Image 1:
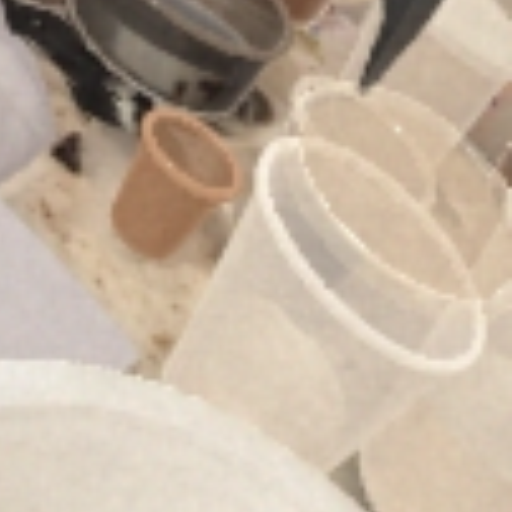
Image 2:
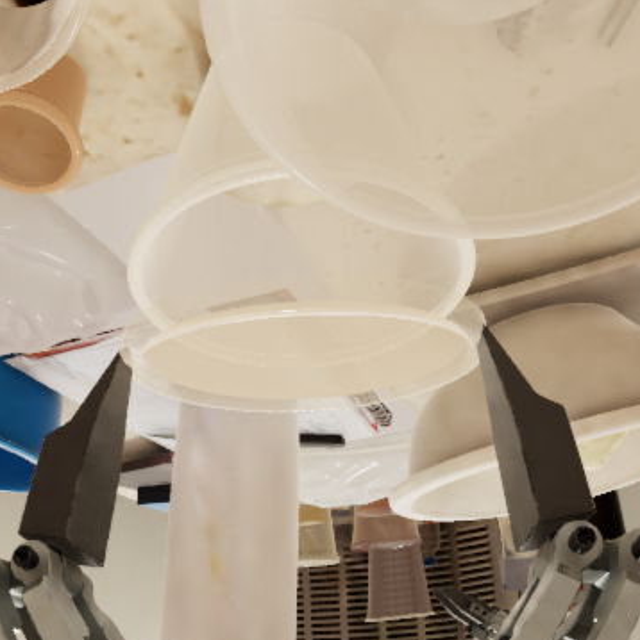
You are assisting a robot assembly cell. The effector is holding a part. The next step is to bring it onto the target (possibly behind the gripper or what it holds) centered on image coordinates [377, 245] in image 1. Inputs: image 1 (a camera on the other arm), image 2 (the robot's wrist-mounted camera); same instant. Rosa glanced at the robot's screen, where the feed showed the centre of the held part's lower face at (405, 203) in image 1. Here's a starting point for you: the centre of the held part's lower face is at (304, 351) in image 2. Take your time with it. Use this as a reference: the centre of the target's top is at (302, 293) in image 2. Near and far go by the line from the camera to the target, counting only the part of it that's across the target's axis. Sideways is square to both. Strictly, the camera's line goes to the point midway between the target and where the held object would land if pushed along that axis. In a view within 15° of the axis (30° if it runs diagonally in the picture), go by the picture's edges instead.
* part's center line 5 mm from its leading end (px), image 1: (411, 193)
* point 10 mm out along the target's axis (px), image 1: (392, 225)
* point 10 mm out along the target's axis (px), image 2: (304, 321)
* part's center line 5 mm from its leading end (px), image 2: (305, 367)
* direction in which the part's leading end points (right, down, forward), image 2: [-0.03, -0.87, 0.49]
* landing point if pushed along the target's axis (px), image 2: (301, 295)
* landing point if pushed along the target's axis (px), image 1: (375, 244)
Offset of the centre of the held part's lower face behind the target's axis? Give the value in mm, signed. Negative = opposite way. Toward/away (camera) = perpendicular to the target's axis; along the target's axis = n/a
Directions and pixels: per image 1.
-1
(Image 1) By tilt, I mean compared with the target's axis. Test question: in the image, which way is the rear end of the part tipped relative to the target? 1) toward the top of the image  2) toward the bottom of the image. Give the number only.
1
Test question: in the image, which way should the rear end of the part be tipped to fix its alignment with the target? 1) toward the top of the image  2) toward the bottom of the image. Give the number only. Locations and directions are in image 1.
2
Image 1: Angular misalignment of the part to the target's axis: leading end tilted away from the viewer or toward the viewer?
away
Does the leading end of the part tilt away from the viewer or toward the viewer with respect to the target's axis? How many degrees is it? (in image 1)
away, 8.4°
